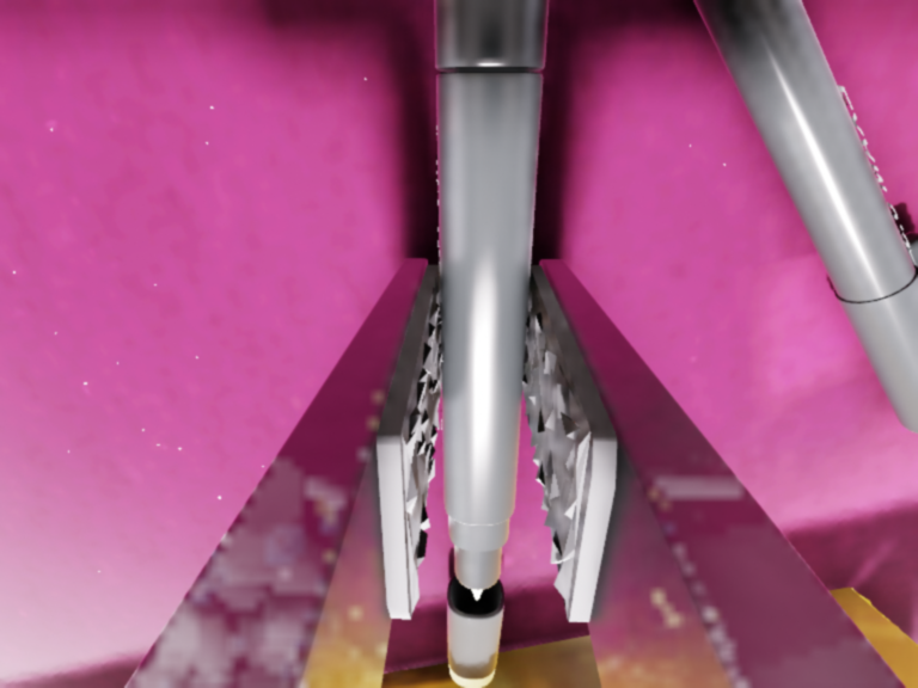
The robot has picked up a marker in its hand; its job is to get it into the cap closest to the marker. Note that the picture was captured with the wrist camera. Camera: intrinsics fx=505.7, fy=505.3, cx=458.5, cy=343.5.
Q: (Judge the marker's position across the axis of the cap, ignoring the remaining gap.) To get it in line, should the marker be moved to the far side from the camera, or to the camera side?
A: To the far side from the camera, 2 mm.
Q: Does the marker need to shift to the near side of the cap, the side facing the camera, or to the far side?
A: far
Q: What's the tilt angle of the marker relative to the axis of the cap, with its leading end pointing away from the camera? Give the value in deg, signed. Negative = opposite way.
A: +1
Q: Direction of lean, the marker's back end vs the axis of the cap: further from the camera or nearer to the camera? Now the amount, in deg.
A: nearer, 1 degree
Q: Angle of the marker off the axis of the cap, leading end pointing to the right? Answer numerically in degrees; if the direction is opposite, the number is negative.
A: +1
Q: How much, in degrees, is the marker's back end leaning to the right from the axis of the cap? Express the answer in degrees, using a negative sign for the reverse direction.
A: -1
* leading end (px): [476, 597]
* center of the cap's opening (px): [475, 591]
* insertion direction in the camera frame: [-0.02, 0.91, 0.42]
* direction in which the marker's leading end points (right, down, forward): [0.00, 0.90, 0.44]
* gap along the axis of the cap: 1 mm
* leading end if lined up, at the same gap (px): [476, 589]
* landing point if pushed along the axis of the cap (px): [476, 600]
